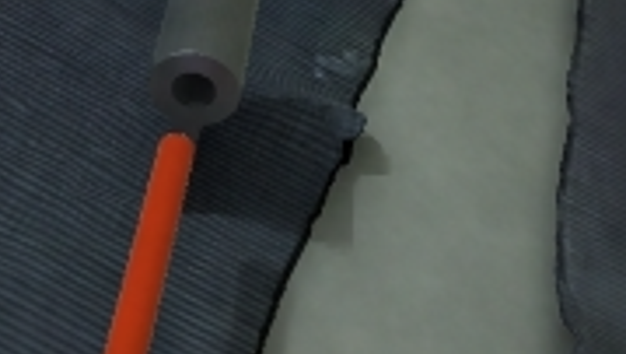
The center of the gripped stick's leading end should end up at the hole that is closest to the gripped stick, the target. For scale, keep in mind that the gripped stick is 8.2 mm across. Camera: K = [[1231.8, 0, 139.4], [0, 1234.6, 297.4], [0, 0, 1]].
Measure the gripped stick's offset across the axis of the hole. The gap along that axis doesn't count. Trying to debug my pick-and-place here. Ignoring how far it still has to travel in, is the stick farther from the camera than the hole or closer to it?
Farther

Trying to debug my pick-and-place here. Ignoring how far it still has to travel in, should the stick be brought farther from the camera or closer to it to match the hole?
Closer
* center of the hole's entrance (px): [193, 90]
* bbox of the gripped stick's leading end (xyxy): [159, 132, 195, 160]
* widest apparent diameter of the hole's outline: 46 px
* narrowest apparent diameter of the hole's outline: 35 px
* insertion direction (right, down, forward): [0.17, -0.76, 0.63]
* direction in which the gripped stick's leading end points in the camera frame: [0.18, -0.74, 0.65]
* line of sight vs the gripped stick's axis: 42°
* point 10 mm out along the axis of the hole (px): [187, 119]
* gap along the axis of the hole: 13.8 mm
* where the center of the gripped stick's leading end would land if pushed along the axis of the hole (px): [186, 105]
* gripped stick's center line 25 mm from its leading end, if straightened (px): [158, 227]
